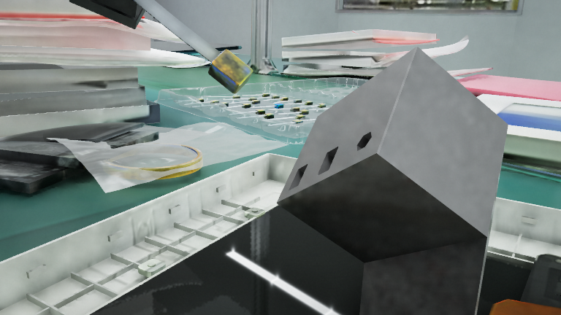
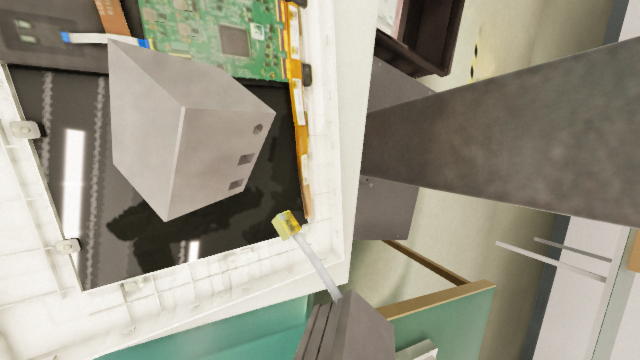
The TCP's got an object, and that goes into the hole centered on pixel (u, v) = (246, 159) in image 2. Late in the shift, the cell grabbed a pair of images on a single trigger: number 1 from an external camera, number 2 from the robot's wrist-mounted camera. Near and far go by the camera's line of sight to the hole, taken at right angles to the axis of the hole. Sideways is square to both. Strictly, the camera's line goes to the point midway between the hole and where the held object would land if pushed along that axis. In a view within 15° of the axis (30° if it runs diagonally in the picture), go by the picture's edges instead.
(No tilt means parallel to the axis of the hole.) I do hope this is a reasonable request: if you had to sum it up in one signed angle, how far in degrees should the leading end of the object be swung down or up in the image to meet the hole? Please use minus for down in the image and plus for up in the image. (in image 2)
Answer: -14°
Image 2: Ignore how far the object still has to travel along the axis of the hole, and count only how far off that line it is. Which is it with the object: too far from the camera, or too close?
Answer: Too close to the camera, 4 mm.
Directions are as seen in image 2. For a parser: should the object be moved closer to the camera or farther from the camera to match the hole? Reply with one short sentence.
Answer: It should be moved farther from the camera.
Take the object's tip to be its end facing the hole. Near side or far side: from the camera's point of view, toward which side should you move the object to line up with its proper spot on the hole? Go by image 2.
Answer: Far side
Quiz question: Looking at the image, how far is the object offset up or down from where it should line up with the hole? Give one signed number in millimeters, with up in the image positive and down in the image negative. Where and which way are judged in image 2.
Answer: -9 mm
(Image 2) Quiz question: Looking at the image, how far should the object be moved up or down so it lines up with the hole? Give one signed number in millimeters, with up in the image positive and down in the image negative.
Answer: +9 mm
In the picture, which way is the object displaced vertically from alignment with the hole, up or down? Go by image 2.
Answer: Down
